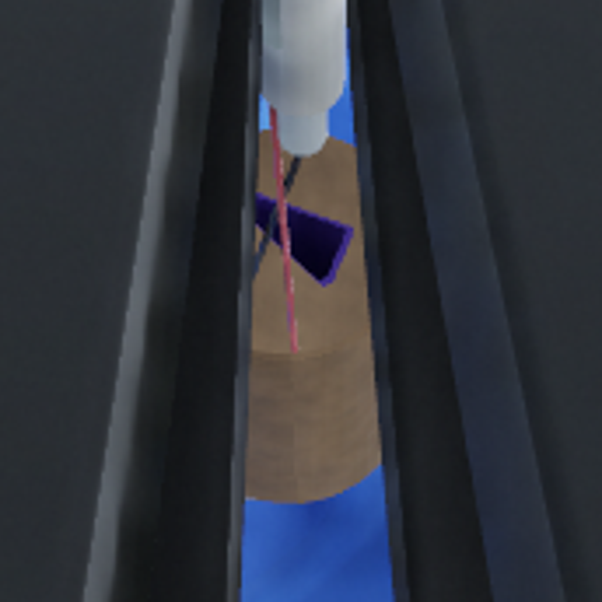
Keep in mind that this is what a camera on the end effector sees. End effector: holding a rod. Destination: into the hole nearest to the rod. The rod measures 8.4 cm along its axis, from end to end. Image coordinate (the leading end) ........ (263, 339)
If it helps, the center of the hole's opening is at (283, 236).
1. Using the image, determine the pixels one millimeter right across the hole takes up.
16.1

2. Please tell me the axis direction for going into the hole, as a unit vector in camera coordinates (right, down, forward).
[0.03, 0.65, 0.76]

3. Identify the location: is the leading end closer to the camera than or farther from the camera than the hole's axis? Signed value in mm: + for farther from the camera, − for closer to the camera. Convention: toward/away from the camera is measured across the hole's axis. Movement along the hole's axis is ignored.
-8.4

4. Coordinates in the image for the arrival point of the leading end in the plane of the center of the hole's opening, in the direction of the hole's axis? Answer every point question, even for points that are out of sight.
(264, 361)

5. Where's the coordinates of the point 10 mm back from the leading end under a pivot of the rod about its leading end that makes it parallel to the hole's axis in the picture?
(259, 254)

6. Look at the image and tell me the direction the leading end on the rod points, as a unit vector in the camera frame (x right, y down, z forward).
[0.03, 0.64, 0.77]

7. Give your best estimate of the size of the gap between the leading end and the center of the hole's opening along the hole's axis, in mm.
2.8 mm

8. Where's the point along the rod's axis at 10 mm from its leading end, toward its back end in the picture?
(259, 256)
